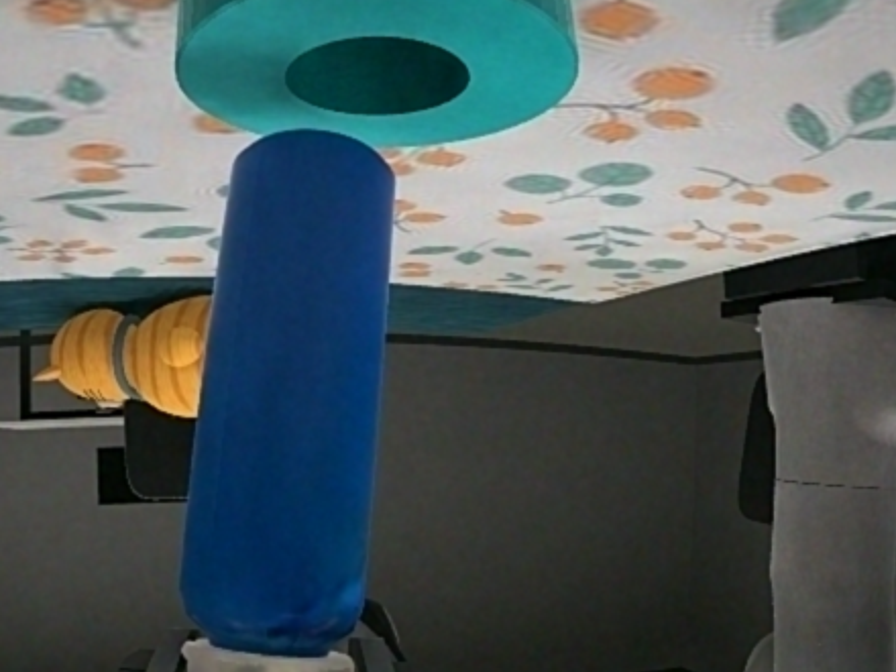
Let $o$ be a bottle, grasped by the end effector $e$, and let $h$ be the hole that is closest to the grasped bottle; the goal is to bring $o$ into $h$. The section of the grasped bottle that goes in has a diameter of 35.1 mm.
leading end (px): (314, 167)
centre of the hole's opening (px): (377, 79)
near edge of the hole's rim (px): (380, 35)
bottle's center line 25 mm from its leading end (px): (303, 271)
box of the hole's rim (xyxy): [284, 36, 469, 115]
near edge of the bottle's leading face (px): (312, 125)
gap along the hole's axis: 22 mm
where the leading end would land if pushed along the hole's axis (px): (314, 78)

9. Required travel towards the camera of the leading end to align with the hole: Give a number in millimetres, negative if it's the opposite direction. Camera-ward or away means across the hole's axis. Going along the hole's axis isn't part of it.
-1

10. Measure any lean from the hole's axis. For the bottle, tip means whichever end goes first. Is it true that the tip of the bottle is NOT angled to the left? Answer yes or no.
yes

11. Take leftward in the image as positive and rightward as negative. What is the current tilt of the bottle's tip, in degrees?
-5.2°

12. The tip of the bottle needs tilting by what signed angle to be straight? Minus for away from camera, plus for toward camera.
+10.8°

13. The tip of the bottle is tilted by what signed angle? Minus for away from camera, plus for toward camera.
-10.8°

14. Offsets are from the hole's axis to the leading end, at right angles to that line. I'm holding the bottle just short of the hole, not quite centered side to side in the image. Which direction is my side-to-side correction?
Rightward.
